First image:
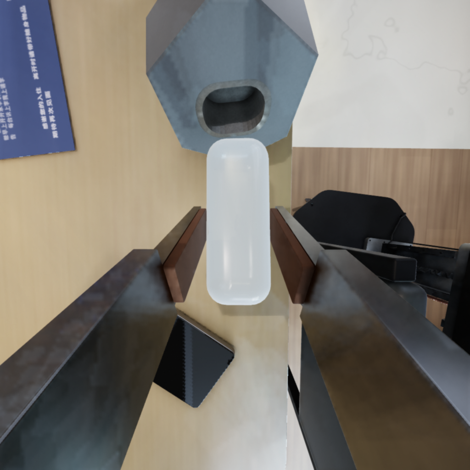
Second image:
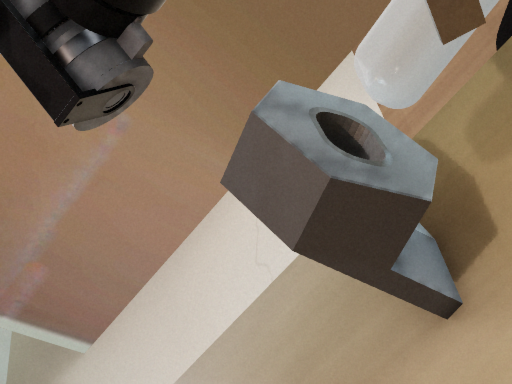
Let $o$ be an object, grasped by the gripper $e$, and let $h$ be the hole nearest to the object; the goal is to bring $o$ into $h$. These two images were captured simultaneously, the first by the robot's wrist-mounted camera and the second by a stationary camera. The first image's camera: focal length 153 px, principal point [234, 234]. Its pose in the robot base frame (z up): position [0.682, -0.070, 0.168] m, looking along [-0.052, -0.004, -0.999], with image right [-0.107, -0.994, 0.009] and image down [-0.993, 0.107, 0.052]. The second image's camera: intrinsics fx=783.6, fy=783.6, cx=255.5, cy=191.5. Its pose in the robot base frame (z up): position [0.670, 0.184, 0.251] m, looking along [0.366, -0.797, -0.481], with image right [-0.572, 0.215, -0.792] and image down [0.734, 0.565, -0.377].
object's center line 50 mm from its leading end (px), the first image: [238, 232]
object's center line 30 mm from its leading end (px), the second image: [419, 31]
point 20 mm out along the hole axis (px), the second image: [372, 93]
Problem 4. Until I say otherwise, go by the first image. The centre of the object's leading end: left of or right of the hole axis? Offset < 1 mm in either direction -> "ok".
ok
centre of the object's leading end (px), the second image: [373, 92]
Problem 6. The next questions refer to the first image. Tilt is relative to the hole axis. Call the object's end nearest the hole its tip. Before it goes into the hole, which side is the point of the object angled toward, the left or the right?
It's angled toward the right.
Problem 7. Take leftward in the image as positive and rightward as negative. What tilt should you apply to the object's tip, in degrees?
6.4°
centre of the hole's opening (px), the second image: [350, 135]
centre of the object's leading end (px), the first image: [237, 144]
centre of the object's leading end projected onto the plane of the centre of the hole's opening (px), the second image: [350, 135]
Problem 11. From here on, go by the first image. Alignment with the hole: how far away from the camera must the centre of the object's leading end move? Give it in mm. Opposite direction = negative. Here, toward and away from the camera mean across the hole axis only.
-0.1
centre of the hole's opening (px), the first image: [233, 113]
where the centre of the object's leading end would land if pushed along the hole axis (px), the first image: [233, 113]
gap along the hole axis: 20.8 mm
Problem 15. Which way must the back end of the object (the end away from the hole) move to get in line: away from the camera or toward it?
Toward it
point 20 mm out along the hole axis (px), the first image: [237, 142]
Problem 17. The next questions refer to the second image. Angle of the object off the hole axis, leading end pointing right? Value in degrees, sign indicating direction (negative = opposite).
-9.8
